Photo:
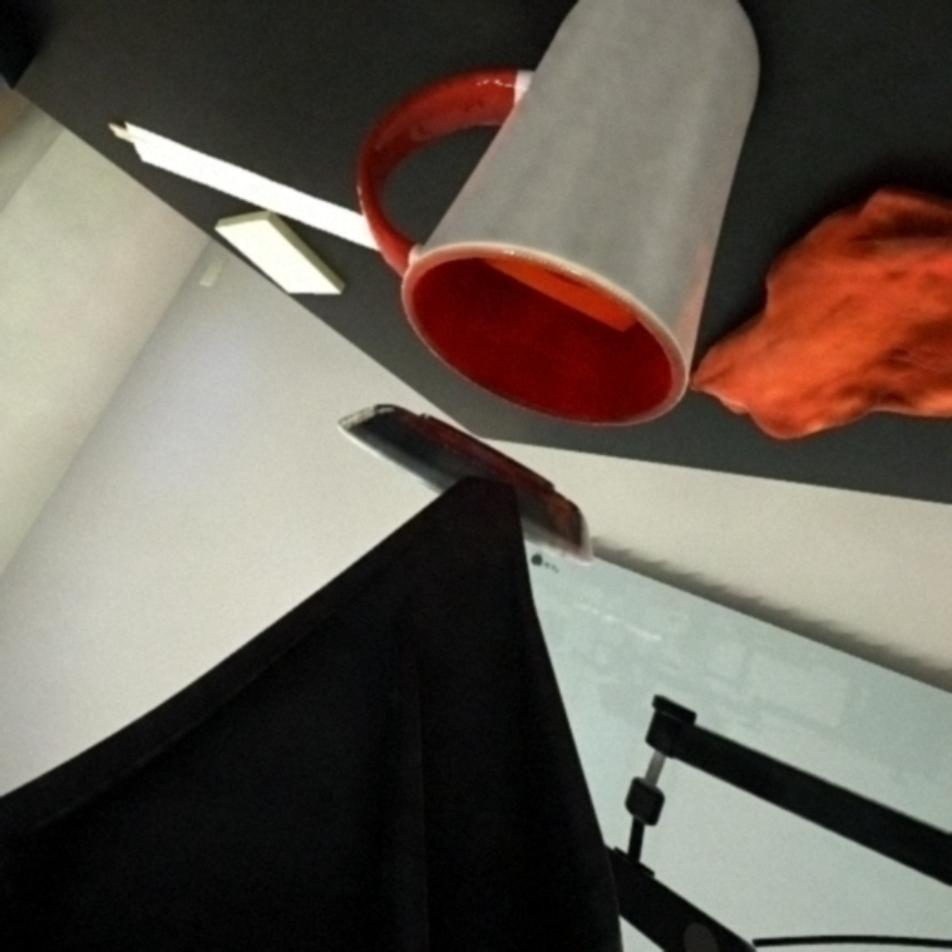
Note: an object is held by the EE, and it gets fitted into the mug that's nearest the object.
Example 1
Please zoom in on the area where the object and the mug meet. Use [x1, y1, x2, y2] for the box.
[290, 110, 770, 590]
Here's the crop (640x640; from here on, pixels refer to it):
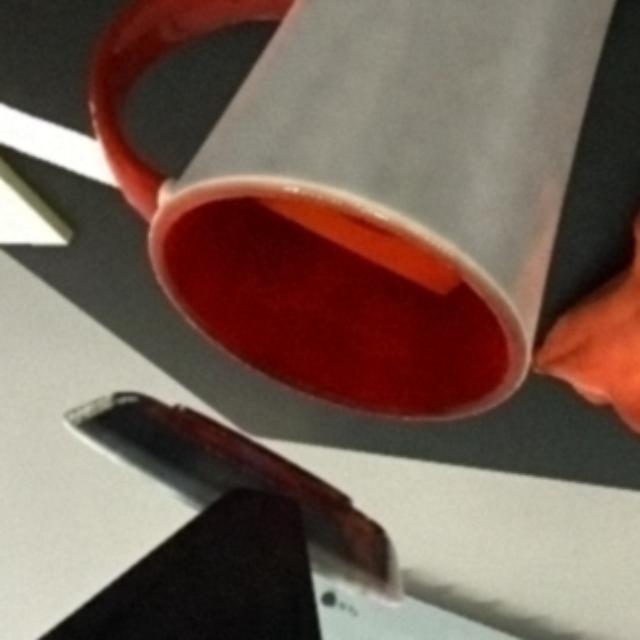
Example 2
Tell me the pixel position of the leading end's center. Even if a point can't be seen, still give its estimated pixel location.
[265, 452]
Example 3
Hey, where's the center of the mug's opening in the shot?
[323, 331]
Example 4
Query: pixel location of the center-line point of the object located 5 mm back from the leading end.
[254, 471]
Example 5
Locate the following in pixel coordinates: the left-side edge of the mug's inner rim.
[159, 262]
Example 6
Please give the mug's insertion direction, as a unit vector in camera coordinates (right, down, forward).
[0.38, -0.91, 0.18]
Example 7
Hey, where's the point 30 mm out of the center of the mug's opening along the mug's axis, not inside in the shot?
[276, 444]
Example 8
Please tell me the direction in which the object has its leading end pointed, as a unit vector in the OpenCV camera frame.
[0.48, -0.87, -0.02]
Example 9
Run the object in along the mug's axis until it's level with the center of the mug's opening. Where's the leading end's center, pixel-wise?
[314, 335]
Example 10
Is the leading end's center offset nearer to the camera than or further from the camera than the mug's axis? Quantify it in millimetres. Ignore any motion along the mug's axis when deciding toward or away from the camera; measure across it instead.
4.1 mm further
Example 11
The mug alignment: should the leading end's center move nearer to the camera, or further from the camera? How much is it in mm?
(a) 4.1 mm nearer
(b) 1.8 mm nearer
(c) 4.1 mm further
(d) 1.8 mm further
a
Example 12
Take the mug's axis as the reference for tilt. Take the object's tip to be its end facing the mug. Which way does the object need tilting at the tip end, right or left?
Left
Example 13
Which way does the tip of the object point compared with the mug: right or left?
Right
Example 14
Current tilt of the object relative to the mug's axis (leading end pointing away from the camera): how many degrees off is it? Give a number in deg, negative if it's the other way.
-12
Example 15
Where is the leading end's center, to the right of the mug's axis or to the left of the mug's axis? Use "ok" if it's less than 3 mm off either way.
ok
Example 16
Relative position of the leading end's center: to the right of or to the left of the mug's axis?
Left
